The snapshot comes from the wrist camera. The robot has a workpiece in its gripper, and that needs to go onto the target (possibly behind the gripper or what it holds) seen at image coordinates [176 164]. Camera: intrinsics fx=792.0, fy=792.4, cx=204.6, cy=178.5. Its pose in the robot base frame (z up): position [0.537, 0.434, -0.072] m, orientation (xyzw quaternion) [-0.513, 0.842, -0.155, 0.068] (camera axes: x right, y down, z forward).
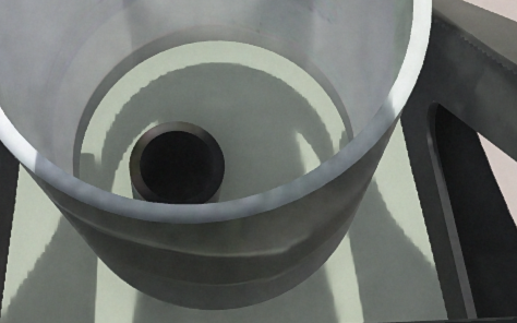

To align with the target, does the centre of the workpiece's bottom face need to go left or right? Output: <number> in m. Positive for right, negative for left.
-0.007

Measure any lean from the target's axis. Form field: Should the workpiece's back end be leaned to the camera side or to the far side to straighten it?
The back end should be leaned 2° to the far side.

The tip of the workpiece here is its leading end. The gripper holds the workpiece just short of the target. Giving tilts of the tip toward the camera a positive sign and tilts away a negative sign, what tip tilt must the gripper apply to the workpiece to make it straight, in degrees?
+2°

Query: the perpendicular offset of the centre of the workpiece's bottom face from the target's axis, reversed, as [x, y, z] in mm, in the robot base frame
[4.0, 5.6, 0.0]

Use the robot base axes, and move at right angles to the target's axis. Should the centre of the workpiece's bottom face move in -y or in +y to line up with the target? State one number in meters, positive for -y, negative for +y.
-0.006

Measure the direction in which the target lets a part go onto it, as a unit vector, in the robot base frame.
[0.00, 0.00, -1.00]

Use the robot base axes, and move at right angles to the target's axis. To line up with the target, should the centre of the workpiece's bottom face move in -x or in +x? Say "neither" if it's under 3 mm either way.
+x

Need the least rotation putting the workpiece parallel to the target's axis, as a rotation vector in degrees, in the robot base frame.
[6, -2, 0]

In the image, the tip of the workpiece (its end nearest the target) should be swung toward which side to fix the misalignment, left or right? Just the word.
left

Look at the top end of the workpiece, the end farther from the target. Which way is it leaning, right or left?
Left

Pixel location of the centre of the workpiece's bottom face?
(214, 163)

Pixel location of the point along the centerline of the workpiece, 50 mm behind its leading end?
(196, 29)

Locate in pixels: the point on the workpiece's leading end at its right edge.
(362, 172)

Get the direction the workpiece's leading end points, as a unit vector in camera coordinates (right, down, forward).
[0.06, 0.31, 0.95]

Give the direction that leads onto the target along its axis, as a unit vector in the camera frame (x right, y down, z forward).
[-0.04, 0.33, 0.94]

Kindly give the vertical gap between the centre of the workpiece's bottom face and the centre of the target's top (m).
0.003 m

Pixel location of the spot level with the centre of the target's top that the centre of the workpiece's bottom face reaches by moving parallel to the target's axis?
(213, 169)

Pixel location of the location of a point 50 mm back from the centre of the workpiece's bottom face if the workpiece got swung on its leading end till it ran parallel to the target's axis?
(236, 22)

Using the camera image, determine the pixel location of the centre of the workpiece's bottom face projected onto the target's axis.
(177, 158)
